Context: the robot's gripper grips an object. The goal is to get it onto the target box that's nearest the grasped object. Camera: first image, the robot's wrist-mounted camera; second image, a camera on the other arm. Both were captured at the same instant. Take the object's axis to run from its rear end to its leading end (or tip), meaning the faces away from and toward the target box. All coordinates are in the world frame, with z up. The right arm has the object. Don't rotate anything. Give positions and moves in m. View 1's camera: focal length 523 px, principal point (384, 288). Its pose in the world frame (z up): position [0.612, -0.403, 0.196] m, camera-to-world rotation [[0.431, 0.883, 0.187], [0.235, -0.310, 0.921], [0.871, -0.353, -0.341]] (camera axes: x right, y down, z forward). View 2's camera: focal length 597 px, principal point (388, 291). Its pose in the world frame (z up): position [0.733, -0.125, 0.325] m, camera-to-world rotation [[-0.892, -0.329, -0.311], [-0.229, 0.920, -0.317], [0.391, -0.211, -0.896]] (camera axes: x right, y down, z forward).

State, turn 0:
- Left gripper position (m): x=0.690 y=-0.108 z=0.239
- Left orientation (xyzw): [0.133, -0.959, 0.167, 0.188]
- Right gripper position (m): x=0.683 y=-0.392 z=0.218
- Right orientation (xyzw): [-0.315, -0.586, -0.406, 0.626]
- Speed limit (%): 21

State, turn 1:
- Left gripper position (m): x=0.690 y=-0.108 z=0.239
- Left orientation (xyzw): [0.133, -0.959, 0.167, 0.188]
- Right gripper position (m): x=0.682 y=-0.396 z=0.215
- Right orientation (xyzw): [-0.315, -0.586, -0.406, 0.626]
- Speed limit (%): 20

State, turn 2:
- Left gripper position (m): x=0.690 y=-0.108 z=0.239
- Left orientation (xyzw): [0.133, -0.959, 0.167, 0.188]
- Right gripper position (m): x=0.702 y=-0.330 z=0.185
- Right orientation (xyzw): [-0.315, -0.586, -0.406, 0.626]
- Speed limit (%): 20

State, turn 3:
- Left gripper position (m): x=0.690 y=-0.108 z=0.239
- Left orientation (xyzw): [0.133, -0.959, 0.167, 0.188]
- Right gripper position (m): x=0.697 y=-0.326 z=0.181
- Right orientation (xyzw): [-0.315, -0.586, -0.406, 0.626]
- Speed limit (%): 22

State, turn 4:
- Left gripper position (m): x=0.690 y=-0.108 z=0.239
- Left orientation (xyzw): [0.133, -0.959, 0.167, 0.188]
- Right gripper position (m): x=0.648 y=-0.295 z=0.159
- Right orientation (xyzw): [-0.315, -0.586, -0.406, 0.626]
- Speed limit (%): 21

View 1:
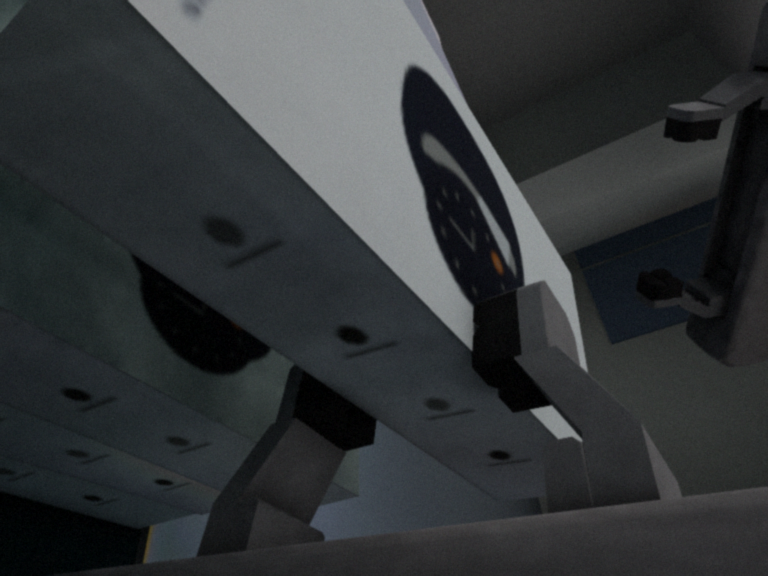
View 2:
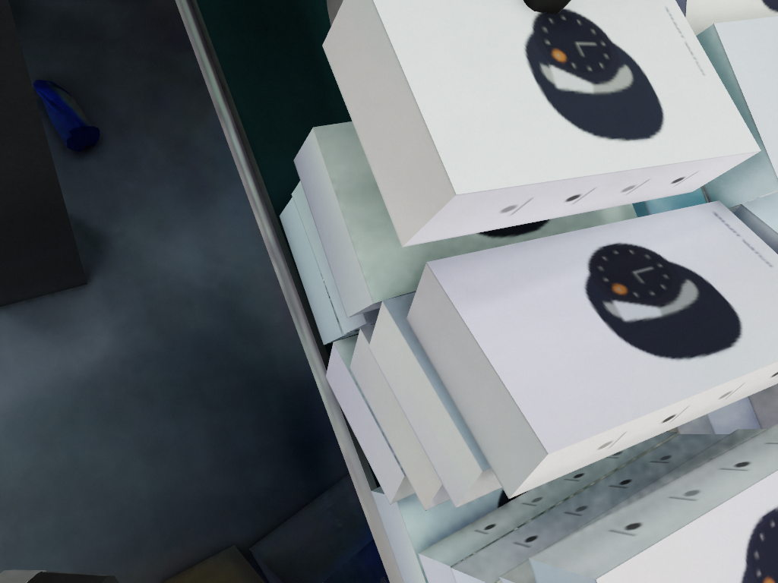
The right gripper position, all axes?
x=0.648 y=-0.295 z=0.159
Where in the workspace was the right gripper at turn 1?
x=0.682 y=-0.396 z=0.215
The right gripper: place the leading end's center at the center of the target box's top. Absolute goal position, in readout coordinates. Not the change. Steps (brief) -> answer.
Now at x=0.648 y=-0.295 z=0.159
Move by x=-0.011 y=0.000 z=-0.044
x: 0.648 - 0.011 = 0.637
y: -0.295 + 0.000 = -0.295
z: 0.159 - 0.044 = 0.115
Answer: x=0.637 y=-0.295 z=0.115
